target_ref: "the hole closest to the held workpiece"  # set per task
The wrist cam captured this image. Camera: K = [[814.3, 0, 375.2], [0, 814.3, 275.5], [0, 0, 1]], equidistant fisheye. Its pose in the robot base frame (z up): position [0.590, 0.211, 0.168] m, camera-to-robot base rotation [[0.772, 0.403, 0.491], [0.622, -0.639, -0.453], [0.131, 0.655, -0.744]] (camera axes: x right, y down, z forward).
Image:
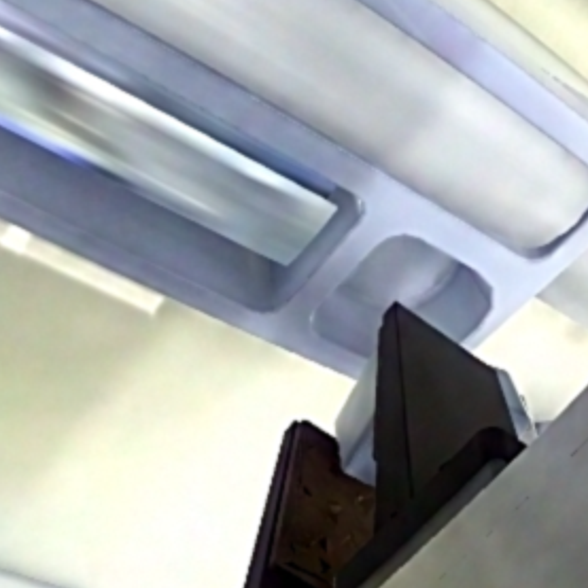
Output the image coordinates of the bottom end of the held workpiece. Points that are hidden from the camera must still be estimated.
(421, 398)
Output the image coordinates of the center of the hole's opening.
(402, 309)
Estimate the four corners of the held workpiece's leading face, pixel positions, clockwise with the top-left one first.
(382, 328), (513, 369), (454, 459), (329, 426)
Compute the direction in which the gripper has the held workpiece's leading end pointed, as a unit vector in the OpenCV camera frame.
[-0.14, -0.49, 0.86]
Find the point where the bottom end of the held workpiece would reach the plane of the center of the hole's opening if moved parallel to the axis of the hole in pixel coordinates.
(399, 301)
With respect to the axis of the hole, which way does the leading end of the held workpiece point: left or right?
Left
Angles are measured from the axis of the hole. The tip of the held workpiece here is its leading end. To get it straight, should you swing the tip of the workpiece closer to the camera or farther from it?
closer
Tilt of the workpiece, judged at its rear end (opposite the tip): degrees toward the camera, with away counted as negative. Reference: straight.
11°
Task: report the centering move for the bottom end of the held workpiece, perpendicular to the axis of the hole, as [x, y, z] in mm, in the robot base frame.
[2.5, -1.7, 0.0]
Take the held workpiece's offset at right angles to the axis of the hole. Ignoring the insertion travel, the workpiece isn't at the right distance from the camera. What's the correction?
Move it farther from the camera.
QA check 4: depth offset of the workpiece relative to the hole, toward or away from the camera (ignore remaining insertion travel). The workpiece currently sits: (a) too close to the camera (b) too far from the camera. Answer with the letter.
a
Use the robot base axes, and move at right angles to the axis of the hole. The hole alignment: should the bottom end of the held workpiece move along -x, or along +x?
+x
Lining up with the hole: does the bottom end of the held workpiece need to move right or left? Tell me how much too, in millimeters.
0 mm
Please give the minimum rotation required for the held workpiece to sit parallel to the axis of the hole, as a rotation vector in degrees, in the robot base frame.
[9, 6, 0]
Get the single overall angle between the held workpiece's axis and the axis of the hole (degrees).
11°
